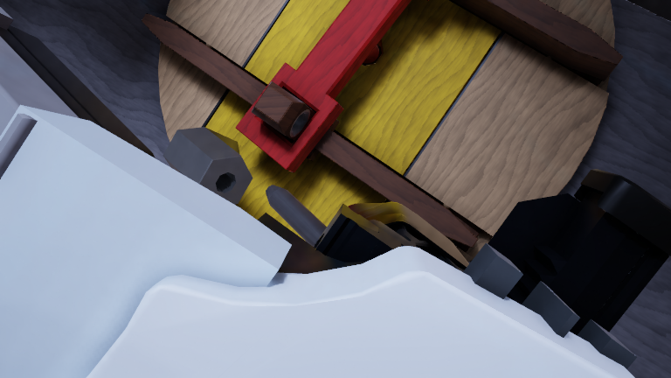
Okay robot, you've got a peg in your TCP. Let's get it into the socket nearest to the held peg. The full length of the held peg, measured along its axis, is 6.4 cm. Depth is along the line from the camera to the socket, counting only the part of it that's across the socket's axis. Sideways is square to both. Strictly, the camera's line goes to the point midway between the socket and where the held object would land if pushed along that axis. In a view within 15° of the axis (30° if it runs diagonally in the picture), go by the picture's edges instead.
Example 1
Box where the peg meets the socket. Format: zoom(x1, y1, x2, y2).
zoom(160, 90, 350, 280)
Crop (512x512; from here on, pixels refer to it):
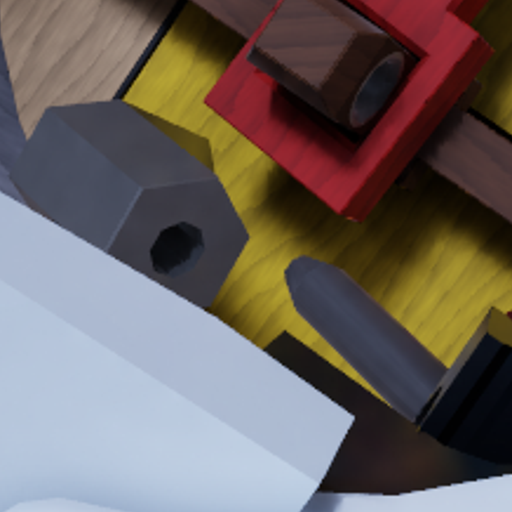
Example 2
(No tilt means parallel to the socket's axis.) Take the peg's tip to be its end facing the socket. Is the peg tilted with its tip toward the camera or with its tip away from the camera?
It's tilted 7° with its tip toward the camera.
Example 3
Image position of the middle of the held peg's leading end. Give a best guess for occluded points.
[297, 268]
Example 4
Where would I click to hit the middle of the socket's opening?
[177, 250]
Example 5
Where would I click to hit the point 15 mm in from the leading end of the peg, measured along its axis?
[365, 335]
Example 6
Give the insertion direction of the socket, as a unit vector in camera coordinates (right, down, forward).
[-0.59, -0.41, 0.69]
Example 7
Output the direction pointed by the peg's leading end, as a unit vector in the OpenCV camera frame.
[-0.60, -0.52, 0.61]
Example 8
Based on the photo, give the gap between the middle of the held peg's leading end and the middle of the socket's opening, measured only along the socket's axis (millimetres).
24.9
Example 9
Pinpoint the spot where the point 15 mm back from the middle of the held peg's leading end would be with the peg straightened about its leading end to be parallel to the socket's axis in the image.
[363, 322]
